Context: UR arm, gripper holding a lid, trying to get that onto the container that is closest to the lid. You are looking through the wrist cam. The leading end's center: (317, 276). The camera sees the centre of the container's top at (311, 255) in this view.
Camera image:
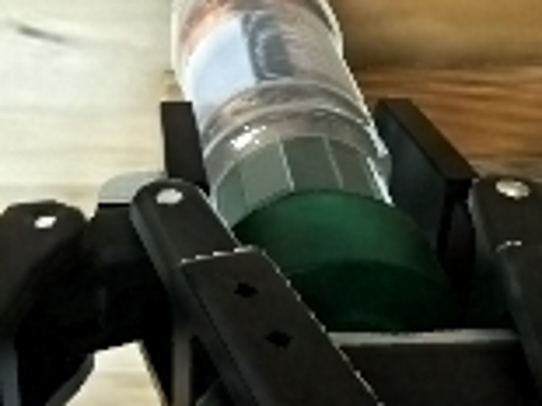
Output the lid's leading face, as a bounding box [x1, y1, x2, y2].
[204, 189, 432, 352]

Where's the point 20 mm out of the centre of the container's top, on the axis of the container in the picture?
(336, 344)

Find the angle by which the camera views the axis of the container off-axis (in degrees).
46

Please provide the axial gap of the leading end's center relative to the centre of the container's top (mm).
7.5

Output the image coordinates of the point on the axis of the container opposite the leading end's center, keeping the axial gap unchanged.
(320, 285)

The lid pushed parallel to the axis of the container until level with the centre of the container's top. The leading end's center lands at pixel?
(308, 246)

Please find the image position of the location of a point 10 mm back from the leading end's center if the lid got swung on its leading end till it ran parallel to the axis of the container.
(330, 322)
